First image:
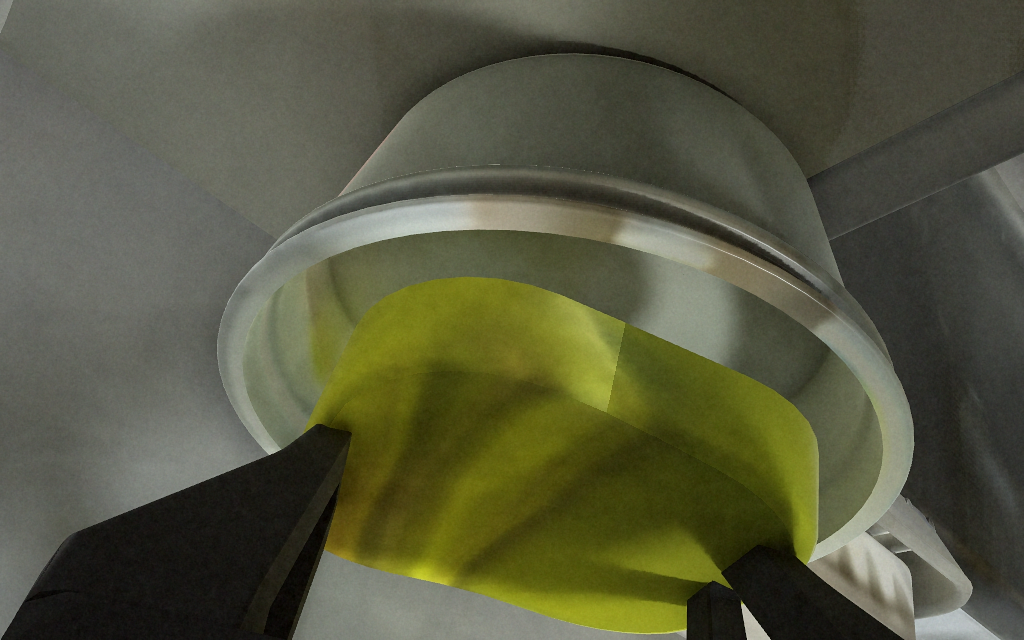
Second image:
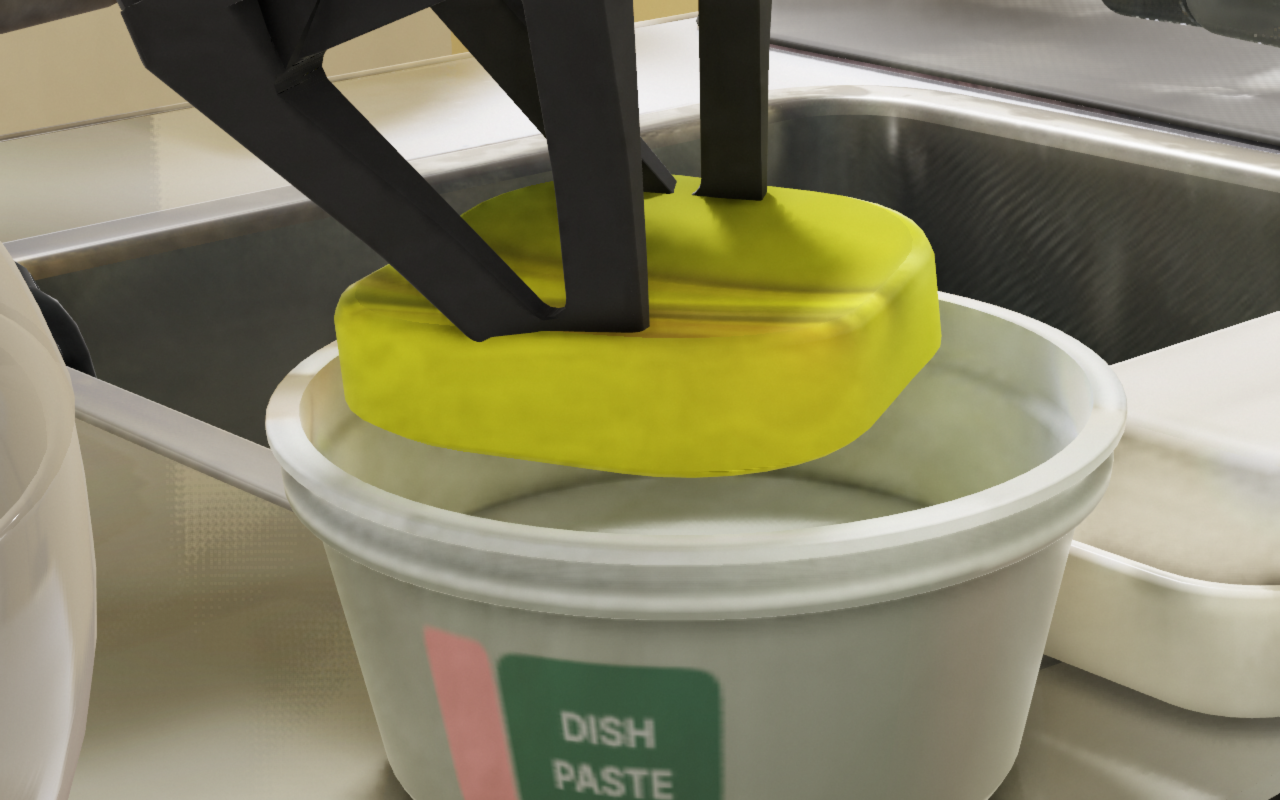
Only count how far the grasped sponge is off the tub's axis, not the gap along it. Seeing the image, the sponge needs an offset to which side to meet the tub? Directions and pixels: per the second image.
The right
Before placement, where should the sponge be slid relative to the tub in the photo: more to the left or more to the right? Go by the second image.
It should be slid more to the right.
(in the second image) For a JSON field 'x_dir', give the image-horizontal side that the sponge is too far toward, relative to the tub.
left
